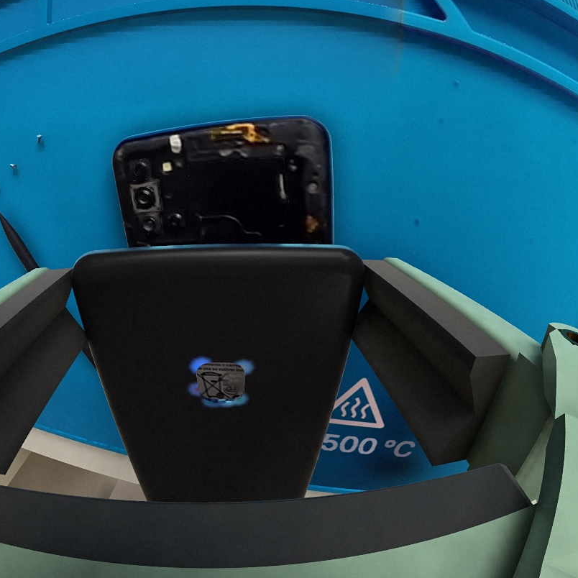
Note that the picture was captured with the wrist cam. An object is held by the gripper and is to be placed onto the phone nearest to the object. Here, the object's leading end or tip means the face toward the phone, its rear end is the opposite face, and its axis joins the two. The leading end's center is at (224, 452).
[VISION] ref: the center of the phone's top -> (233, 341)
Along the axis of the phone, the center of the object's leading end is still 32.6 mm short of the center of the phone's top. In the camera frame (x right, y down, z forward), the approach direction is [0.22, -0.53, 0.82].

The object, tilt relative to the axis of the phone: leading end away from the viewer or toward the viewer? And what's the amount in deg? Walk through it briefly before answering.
If it were straight, the object would be seen about 53° from end-on
It's seen about 55° from end-on
Its rear end leans 55 - 53 = 2° away from the viewer, so its leading end points toward the viewer
So: toward, 2 degrees
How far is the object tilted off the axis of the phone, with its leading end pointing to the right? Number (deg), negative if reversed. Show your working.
Leading end at (224, 452)
10 mm back along its center line: (224, 475)
If it were straight, that would be at (218, 474)
The difference has a component of 6.2 px to the right
At about 2.84 px/mm, that's 6.2 / 2.84 = 2.2 mm
Its rear end leans asin(2.2 / 10) = 13° that way, so its leading end points to the left
So: -13
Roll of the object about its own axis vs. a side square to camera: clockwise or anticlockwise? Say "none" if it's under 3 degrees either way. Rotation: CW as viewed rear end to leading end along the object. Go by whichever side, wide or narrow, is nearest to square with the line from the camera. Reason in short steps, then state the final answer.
Across its leading end, its midline runs from (128, 451) to (320, 448)
Square to the camera, that would run from (127, 450) to (320, 449)
So it's rolled about 1° anticlockwise
So: none
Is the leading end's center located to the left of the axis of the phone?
no
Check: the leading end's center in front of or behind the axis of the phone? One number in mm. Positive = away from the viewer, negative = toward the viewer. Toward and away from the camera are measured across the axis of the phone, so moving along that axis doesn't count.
26.7
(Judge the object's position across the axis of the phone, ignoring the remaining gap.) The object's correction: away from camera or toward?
Toward the camera.
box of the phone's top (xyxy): [110, 119, 322, 470]
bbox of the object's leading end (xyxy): [66, 243, 368, 531]
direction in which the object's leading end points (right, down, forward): [0.01, -0.60, 0.80]
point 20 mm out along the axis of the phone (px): (222, 372)
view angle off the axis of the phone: 35 degrees
